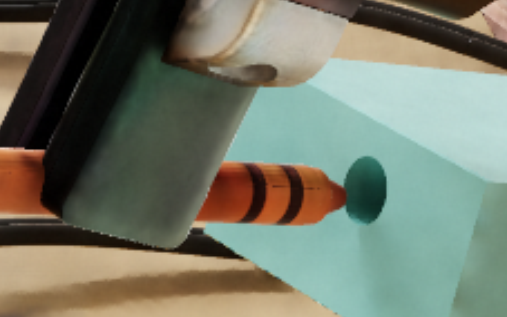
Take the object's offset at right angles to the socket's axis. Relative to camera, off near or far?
Far

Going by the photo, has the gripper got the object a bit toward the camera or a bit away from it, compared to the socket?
A bit away from the camera, 2.6 mm.

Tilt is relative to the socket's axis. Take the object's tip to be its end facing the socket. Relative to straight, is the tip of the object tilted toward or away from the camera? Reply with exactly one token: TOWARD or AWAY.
AWAY

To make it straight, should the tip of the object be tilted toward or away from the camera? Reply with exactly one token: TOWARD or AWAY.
TOWARD

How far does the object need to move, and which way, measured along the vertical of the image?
1.1 mm toward the top

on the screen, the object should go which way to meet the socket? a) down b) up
b

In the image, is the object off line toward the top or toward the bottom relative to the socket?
Toward the bottom
